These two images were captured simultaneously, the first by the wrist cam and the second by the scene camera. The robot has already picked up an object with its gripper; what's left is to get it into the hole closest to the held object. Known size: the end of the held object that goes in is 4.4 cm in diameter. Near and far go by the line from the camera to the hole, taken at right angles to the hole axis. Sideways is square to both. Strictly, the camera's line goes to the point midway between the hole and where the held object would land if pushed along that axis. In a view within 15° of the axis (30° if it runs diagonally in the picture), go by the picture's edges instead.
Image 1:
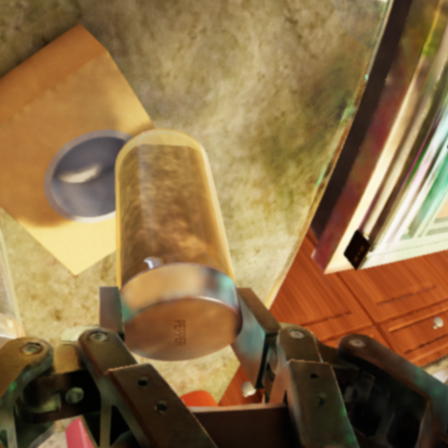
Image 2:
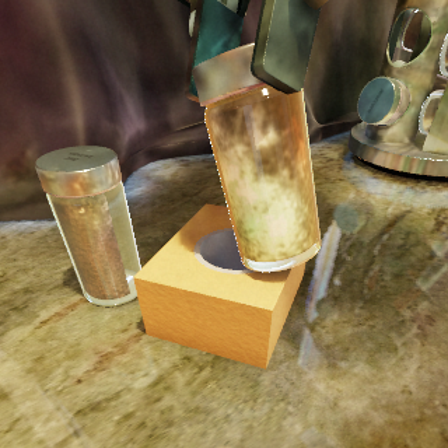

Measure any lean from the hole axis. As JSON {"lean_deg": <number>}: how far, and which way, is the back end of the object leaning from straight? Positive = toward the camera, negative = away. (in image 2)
{"lean_deg": -8.7}

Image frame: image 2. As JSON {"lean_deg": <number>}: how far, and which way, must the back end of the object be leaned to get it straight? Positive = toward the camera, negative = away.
{"lean_deg": 8.7}

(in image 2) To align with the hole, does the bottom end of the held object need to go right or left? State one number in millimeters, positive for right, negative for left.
-25.6

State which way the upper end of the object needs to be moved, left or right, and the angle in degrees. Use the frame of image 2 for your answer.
Right, 15.7 degrees

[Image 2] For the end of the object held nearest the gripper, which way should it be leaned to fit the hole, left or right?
right

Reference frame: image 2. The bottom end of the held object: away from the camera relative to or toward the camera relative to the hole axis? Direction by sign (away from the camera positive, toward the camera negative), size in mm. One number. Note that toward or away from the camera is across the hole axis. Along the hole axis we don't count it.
-15.8

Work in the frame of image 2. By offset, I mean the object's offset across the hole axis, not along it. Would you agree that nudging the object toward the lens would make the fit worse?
Yes
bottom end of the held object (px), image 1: [161, 164]
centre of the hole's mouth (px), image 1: [98, 179]
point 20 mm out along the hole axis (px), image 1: [111, 203]
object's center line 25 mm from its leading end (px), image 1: [166, 200]
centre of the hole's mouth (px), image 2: [237, 248]
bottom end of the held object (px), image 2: [281, 255]
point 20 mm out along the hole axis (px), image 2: [238, 217]
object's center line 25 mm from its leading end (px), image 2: [272, 210]
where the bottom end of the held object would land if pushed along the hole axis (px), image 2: [279, 265]
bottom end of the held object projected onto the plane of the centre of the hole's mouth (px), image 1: [156, 157]
